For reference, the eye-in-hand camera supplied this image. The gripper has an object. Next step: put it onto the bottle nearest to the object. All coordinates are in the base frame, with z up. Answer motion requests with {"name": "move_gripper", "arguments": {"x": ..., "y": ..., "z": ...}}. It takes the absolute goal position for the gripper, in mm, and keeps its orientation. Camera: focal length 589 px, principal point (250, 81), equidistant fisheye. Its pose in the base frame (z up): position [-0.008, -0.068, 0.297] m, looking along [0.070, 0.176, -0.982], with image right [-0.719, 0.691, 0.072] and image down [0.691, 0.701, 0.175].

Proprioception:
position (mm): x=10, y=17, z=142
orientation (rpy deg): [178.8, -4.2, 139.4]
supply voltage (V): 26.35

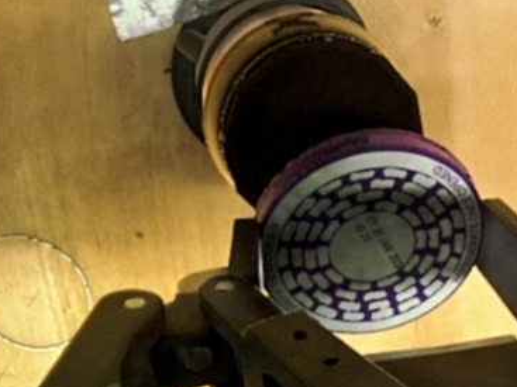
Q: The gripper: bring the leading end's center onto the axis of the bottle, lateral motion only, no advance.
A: {"name": "move_gripper", "arguments": {"x": 1, "y": -8, "z": 142}}

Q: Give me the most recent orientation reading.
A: [178.8, -4.2, 139.4]
